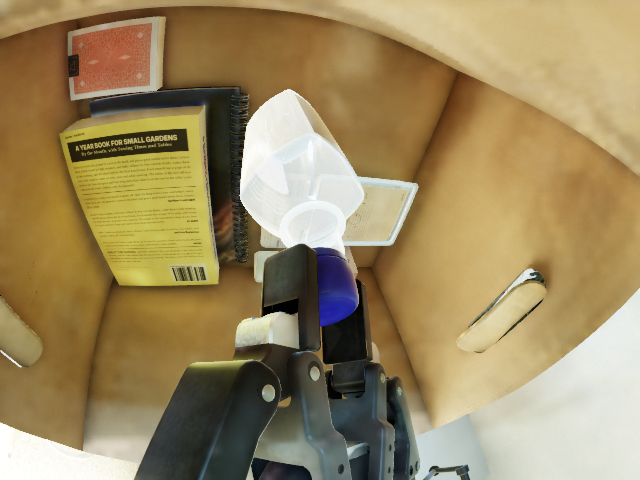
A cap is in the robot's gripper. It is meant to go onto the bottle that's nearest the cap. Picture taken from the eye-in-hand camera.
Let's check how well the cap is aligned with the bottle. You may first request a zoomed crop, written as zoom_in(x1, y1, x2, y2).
zoom_in(230, 190, 370, 330)
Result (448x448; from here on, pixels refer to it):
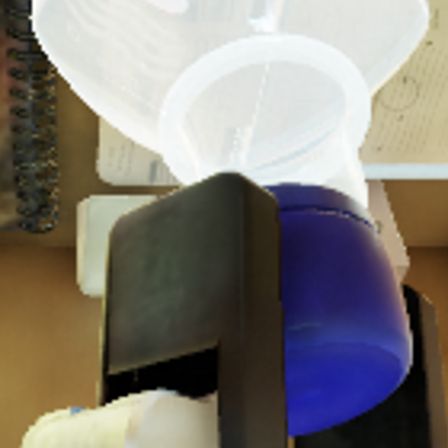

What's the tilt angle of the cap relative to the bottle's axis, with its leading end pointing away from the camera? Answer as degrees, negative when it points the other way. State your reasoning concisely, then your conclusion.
If it were straight, the cap would be seen about 50° from end-on
It's seen about 56° from end-on
Its back end leans 56 - 50 = 6° farther from the camera, so its leading end points closer to the camera
Final answer: -6

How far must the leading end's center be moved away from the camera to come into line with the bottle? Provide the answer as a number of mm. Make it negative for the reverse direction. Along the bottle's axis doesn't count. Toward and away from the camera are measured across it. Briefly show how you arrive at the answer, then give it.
Leading end at (266, 251), bottle at (289, 211)
Gap along the axis ≈ 5.3 mm
Pushed straight on, it lands at (259, 222)
Its miss has a component of 3.4 px farther from the camera
Scale that way ≈ 4.82 px/mm
Offset = 3.4 / 4.82 = 0.7 mm
Final answer: -0.7

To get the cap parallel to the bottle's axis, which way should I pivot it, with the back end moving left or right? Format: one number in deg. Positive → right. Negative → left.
0
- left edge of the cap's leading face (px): (159, 278)
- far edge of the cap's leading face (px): (281, 305)
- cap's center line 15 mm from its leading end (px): (290, 346)
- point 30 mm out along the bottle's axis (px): (339, 392)
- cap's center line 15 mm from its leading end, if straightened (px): (287, 340)
